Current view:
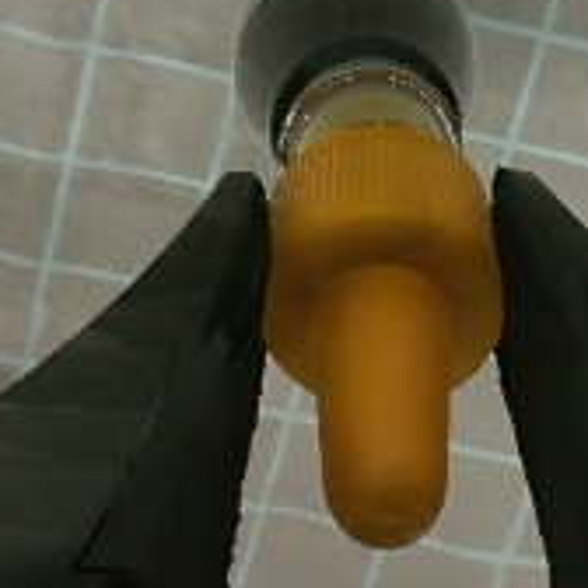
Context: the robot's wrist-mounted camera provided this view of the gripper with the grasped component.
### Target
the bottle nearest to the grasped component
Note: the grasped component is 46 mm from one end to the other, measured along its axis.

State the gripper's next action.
Swing the grasped component's tail end 4 degrees right and 8 degrees towards the camera, pivoting on its leading end. Then slide it straight on.
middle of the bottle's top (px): (377, 203)
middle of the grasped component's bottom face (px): (378, 220)
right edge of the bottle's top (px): (463, 189)
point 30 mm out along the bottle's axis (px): (396, 325)
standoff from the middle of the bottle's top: 4.8 mm
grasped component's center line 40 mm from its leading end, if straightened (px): (410, 421)
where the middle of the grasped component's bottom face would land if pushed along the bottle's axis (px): (376, 204)
